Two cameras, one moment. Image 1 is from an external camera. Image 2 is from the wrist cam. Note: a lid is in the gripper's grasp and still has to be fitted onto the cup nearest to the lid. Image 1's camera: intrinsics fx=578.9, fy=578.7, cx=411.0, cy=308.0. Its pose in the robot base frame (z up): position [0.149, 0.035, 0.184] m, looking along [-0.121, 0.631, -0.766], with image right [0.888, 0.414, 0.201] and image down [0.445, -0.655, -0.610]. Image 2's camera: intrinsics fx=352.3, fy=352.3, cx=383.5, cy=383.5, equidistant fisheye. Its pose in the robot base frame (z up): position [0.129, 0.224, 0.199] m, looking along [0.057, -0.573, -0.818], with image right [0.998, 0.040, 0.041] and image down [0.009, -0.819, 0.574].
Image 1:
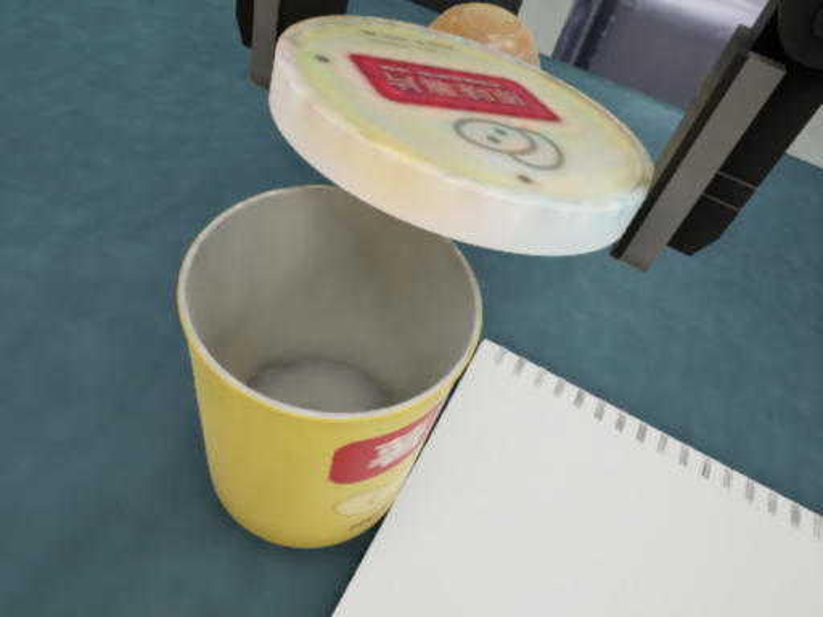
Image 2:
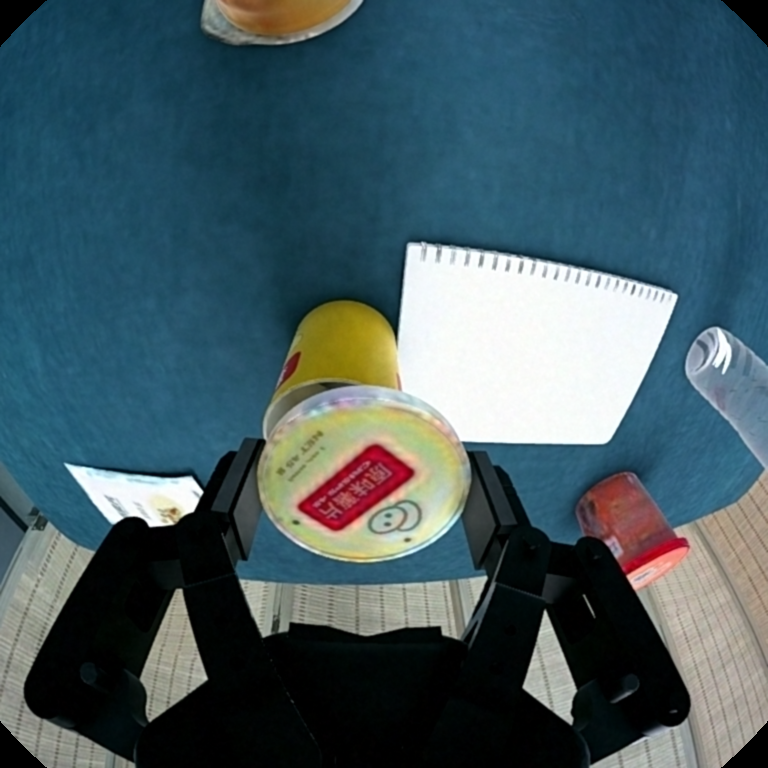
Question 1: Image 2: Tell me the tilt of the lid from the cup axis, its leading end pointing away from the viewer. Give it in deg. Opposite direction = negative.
+11.6
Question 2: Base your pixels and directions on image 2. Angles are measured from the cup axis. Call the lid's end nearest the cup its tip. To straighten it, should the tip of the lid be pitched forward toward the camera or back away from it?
The tip should be pitched forward toward the camera.
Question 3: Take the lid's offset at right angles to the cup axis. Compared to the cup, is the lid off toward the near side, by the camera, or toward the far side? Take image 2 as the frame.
Toward the near side, 17 mm.
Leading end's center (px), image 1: (458,139)
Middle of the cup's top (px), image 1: (338,284)
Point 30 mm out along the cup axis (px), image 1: (355,179)
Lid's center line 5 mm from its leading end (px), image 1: (467,115)
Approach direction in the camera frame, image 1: [-0.20, 0.61, 0.77]
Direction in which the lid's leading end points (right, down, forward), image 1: [-0.29, 0.72, 0.63]
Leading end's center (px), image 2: (364,479)
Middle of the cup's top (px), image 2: (335,440)
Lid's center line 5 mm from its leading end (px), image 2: (364,488)
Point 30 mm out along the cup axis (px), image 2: (331,493)
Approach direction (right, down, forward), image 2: [-0.04, -0.57, 0.82]
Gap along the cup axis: 36 mm
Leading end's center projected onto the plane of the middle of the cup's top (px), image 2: (364,413)
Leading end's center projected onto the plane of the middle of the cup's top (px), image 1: (418,265)
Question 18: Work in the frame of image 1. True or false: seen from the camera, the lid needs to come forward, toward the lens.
True
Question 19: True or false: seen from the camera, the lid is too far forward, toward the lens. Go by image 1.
False
